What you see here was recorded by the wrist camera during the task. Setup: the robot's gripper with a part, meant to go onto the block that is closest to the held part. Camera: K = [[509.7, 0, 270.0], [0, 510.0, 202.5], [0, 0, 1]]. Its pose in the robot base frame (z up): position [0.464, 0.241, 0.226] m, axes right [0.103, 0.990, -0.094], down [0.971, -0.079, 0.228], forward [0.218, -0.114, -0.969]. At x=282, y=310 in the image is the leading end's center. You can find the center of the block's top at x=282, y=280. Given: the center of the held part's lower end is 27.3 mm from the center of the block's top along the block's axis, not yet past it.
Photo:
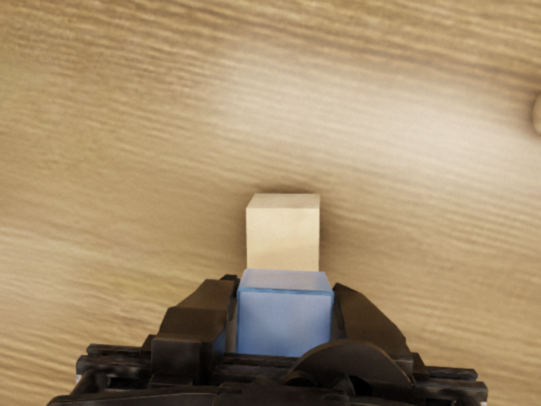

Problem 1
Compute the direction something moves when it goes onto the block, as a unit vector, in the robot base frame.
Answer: [0.00, 0.00, -1.00]
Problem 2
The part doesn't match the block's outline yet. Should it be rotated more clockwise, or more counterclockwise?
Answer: It should be rotated more counterclockwise.
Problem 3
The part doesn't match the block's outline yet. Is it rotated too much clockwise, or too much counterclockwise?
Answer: It's rotated too much clockwise.
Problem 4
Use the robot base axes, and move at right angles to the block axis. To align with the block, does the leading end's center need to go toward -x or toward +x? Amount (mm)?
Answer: -x, 1 mm
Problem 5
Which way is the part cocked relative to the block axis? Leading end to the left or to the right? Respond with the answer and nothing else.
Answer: Left
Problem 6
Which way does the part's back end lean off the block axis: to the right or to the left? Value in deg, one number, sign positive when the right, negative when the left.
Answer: 3
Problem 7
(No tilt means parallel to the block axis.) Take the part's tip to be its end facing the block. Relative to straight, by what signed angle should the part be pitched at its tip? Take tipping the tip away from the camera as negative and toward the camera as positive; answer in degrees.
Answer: +10°
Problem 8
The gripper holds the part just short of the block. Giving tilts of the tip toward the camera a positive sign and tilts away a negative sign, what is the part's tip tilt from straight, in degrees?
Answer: -10°
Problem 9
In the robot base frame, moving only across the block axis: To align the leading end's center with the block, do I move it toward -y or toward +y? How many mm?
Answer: -y, 2 mm
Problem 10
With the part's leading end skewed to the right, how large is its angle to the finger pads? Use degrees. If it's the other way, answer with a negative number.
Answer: 0
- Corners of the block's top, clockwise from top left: x=245, y=207, x=320, y=208, x=317, y=350, x=247, y=347
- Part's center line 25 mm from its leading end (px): x=283, y=333
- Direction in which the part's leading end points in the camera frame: [0.02, -0.07, 1.00]
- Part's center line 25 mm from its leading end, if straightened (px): x=277, y=345
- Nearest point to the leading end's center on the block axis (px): x=277, y=309
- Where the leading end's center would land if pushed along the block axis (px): x=287, y=281
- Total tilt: 10°
